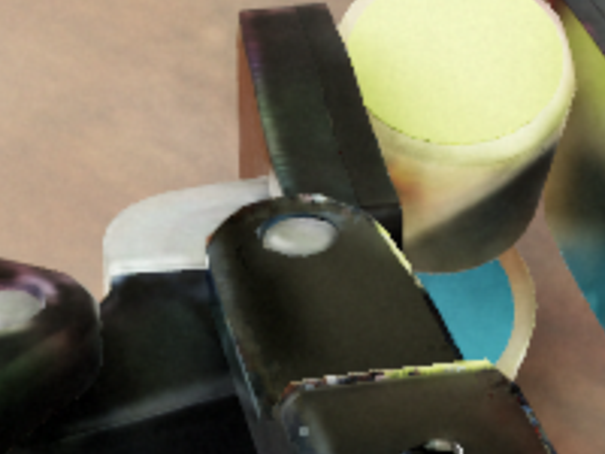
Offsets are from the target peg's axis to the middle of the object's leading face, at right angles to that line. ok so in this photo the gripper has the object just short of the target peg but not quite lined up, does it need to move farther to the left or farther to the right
farther to the right

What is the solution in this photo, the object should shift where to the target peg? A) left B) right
B

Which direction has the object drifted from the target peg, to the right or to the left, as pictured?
It has drifted to the left.

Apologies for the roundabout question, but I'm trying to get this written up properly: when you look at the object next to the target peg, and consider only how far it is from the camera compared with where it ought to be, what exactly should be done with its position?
Move it closer to the camera

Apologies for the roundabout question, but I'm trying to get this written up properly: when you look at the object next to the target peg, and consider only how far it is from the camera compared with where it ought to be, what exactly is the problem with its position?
It's too far from the camera

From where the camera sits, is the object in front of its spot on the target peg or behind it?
behind

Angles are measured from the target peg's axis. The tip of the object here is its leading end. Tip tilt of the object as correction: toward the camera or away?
As correction, the tip should be tilted 9° away from the camera.

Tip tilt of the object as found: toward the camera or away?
As found, the tip is tilted 9° toward the camera.
